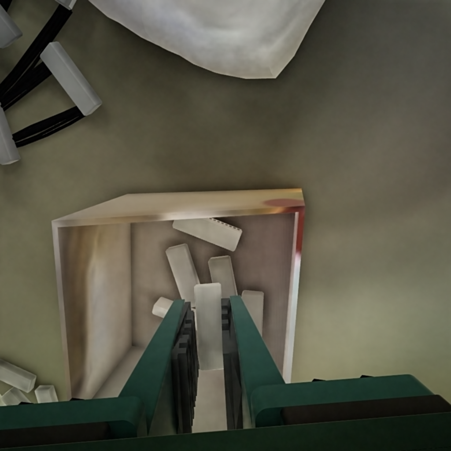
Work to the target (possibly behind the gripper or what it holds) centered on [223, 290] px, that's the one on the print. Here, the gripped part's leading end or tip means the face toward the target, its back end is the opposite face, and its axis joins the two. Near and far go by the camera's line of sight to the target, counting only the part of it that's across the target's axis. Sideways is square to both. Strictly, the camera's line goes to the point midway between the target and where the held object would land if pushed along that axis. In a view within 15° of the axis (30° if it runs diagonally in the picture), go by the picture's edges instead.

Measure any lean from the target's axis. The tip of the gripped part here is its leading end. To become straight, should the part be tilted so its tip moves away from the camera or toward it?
It should be tilted so its tip moves toward the camera.

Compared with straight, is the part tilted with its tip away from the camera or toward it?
It's tilted with its tip away from the camera.

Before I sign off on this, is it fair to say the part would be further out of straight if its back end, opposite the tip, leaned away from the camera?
No

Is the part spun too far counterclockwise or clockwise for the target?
Clockwise

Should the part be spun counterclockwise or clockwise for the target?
Counterclockwise

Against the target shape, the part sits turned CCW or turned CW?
CW

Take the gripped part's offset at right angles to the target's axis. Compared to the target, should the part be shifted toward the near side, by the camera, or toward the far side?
Toward the far side, 1 mm.
